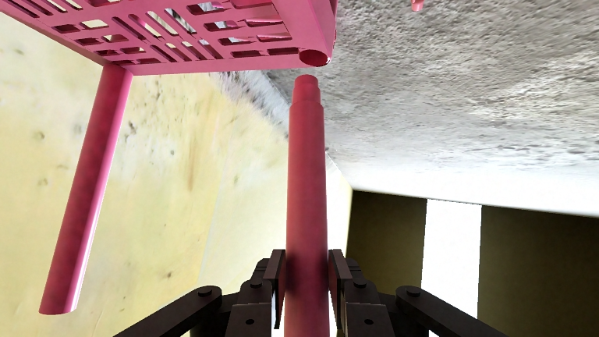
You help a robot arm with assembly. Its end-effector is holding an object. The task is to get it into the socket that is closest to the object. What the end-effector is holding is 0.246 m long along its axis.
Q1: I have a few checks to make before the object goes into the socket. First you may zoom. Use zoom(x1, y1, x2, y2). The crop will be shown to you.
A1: zoom(250, 30, 390, 170)
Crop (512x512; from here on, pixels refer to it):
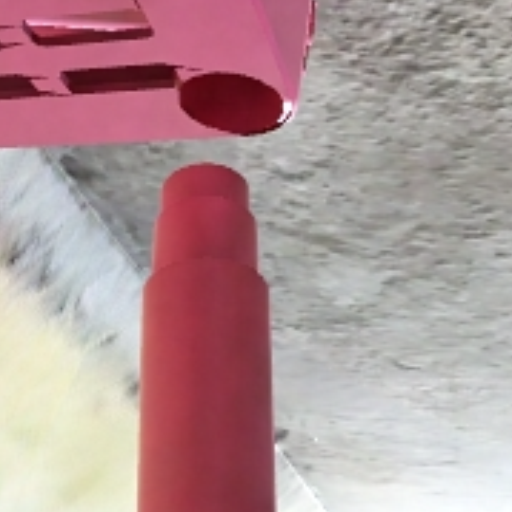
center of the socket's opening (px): (231, 102)
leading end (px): (205, 193)
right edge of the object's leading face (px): (249, 195)
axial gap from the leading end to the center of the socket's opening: 16.3 mm
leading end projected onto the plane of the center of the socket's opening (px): (216, 119)
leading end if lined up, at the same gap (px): (220, 179)
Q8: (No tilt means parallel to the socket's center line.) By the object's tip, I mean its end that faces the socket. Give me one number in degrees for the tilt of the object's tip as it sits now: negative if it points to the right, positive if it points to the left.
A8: +7°
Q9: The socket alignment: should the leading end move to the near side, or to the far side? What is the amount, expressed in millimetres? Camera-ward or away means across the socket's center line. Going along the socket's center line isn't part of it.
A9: near side, 7.0 mm
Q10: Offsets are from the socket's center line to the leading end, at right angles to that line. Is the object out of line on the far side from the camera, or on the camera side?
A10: On the far side from the camera, 7.0 mm.
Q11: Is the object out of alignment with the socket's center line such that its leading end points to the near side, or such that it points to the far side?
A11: far side
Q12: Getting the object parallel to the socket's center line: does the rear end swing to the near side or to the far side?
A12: far side
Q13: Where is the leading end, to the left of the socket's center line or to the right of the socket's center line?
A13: left
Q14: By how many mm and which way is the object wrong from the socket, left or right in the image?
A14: 2.5 mm left
